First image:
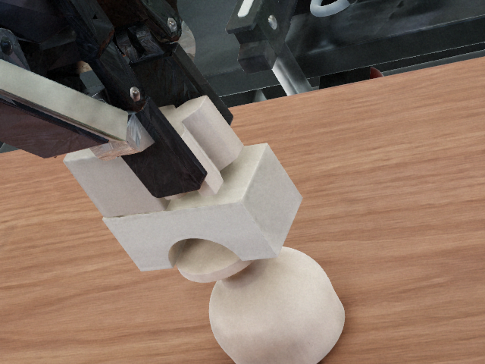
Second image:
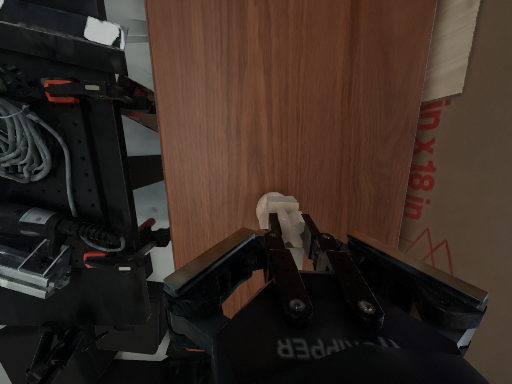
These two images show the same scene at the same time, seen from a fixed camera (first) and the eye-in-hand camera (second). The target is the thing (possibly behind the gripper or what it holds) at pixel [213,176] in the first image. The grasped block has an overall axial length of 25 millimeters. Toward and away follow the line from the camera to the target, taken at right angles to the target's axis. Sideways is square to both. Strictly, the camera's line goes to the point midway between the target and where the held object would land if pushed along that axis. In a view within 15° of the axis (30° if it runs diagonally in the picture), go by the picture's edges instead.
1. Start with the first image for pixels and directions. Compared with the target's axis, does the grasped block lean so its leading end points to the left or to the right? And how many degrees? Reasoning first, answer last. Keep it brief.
Leading end at (205, 173)
10 mm back along its center line: (189, 153)
If it were straight, that would be at (191, 152)
The difference has a component of 1.6 px to the left
At about 2.9 px/mm, that's 1.6 / 2.9 = 0.6 mm
Its rear end leans asin(0.6 / 10) = 3° that way, so its leading end points to the right
So: 3° right
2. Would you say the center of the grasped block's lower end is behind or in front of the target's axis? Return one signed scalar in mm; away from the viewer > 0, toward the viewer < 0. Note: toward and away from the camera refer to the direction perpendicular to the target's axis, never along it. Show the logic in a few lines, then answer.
The first image: leading end at (205, 173), target at (213, 176)
The second image: leading end at (286, 221), target at (282, 219)
Let g be the gap along the axis, d the offset away from the first image's camera, and s the offset to the right in the first image
s ≈ -1.7 mm
In the first image it looks 2.7 mm out along the axis: 0.84 g + 0.54 d = 2.7
In the second image it looks 2.8 mm across the axis (right is positive): -0.94 d - 0.35 s = 2.8
Solving: g = 4.7 mm, d = -2.3 mm
So: -2.3
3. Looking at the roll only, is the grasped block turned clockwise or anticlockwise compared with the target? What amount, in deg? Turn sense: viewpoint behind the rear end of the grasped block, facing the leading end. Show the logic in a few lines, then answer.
Across its leading end, its midline runs from (190, 198) to (219, 148)
Matched to the target, that would run from (193, 197) to (216, 149)
So it's rolled about 6° clockwise
So: 6° clockwise
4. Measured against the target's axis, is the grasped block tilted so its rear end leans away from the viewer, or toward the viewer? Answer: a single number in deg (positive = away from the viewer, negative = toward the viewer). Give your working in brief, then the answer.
If it were straight, the grasped block would be seen about 58° from end-on
It's seen about 60° from end-on
Its rear end leans 60 - 58 = 2° away from the viewer, so its leading end points toward the viewer
So: 2
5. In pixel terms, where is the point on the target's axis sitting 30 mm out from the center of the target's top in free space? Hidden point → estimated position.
(172, 115)
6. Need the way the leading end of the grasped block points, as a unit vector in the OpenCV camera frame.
[0.52, 0.69, 0.51]
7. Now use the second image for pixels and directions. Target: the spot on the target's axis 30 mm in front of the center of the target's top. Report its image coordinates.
(287, 232)
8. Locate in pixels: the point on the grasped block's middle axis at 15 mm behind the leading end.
(288, 228)
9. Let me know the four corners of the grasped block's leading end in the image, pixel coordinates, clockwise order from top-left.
(276, 207), (301, 211), (296, 234), (271, 230)
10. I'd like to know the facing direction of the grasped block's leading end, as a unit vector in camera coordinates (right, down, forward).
[0.02, -0.28, 0.96]
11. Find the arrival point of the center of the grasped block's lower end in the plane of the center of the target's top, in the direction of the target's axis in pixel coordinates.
(285, 219)
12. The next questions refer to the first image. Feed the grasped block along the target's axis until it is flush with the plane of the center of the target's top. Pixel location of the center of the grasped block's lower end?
(211, 182)
